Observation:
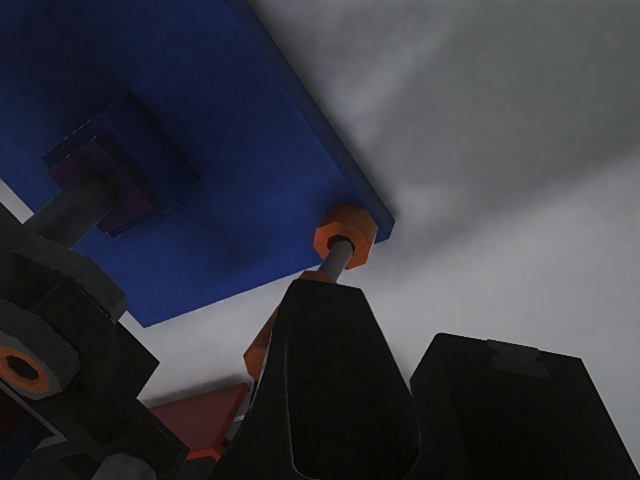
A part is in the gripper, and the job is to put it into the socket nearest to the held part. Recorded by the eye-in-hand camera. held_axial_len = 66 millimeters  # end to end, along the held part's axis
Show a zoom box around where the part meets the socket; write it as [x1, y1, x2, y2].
[280, 200, 400, 320]
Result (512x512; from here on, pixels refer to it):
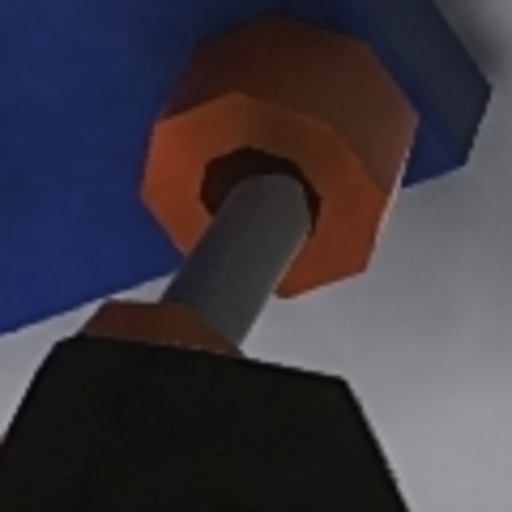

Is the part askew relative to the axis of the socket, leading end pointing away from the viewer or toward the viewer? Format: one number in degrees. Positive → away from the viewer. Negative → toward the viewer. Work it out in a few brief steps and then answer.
If it were straight, the part would be seen about 41° from end-on
It's seen about 35° from end-on
Its tail end leans 41 - 35 = 6° toward the viewer, so its leading end points away from the viewer
Answer: 6

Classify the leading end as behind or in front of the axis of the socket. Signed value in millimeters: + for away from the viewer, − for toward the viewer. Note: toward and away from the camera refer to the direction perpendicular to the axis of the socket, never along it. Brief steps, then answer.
Leading end at (283, 190), socket at (259, 199)
Gap along the axis ≈ 2.8 mm
Pushed straight in, it lands at (293, 170)
Its miss has a component of 40.2 px toward the viewer
Scale that way ≈ 9.24 px/mm
Offset = 40.2 / 9.24 = 4.4 mm
Answer: -4.4

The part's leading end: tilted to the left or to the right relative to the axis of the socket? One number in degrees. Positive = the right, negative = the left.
5

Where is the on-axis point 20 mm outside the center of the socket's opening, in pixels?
(187, 356)

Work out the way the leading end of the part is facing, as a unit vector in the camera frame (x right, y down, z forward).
[0.34, -0.48, 0.81]

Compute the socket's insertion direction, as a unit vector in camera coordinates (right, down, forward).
[0.30, -0.59, 0.75]

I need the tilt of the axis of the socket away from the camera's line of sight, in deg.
41°

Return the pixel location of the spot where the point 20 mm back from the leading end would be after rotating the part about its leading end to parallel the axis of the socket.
(211, 350)
